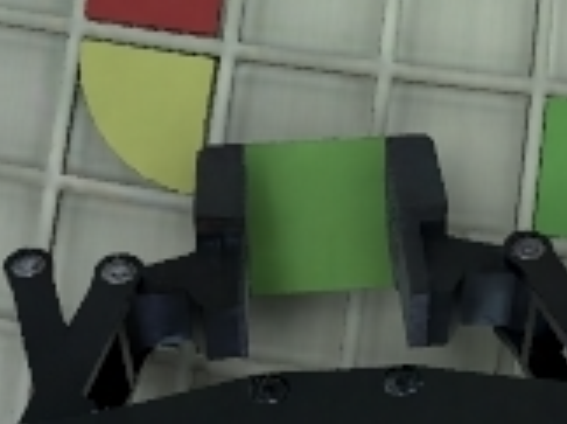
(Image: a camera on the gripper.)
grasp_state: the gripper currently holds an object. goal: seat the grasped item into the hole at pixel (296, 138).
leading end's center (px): (316, 214)
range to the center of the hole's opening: 19.9 cm
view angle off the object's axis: 7°
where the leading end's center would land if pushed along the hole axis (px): (315, 213)
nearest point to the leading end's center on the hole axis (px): (296, 134)
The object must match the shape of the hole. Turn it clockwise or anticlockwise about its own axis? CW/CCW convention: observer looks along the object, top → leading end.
clockwise
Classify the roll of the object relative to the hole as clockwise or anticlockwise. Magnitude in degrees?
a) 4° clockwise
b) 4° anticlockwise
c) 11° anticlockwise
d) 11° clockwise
c
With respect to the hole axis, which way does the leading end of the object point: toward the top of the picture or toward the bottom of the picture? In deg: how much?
Can't tell exactly from this view: probably between 13° up and 28° down. I'd look again from closer, or from another side.
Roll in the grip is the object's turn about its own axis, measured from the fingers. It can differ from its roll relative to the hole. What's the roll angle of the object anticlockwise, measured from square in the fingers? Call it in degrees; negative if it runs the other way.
0
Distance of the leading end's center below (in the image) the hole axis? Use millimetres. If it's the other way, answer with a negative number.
+13.9
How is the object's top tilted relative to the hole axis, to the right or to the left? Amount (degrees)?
Hard to tell from this view: somewhere between 28° left and 13° right. A closer look or another angle would help.
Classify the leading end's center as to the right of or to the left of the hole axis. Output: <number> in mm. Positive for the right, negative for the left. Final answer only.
+3.5
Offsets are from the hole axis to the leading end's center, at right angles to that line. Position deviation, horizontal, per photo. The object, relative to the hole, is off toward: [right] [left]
Right
